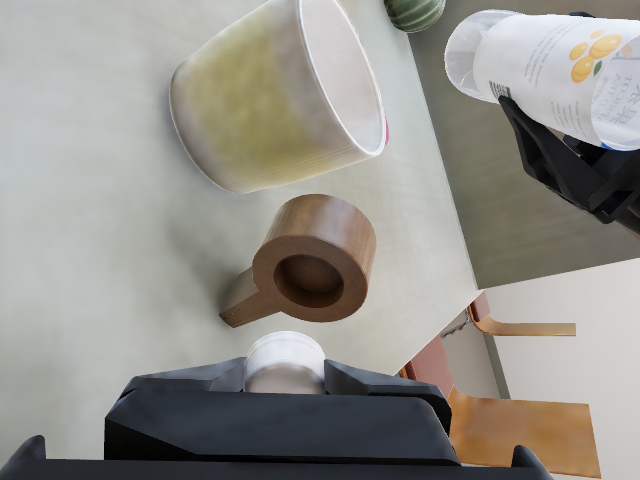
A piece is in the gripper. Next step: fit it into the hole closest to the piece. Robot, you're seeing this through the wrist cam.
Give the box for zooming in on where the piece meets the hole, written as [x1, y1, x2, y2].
[200, 200, 440, 440]
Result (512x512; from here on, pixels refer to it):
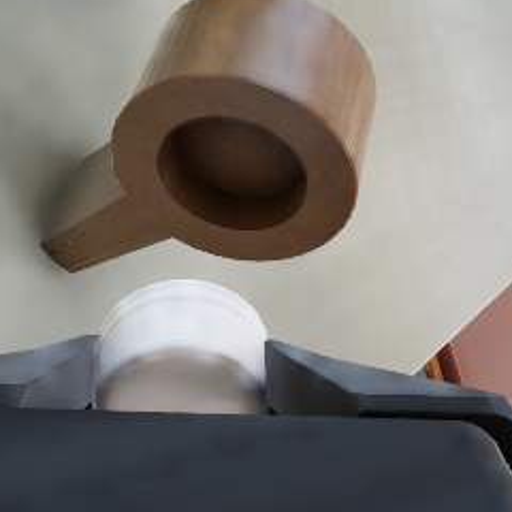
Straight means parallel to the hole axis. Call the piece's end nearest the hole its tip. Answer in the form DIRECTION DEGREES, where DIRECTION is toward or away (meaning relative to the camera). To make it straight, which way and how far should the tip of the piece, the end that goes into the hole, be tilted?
toward 17
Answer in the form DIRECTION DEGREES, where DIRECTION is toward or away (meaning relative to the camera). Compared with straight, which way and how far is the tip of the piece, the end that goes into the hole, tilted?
away 17
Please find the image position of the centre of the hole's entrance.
(231, 175)
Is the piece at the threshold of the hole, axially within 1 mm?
no
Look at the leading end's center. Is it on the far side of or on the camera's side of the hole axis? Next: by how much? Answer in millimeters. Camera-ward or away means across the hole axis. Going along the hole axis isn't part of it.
far side, 9.3 mm
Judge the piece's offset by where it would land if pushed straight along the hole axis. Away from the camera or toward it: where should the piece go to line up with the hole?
Toward it
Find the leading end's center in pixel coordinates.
(183, 347)
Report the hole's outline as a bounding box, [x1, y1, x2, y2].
[156, 116, 307, 230]
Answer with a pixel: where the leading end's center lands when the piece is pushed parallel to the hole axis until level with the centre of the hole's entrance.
(229, 207)
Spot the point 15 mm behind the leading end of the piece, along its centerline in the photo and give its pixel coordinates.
(181, 405)
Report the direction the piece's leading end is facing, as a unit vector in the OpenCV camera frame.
[-0.05, -0.43, 0.90]
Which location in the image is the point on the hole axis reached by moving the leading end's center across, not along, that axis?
(183, 315)
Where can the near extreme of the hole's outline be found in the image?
(249, 121)
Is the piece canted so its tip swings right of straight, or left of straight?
Left
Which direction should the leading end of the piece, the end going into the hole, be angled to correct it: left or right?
right
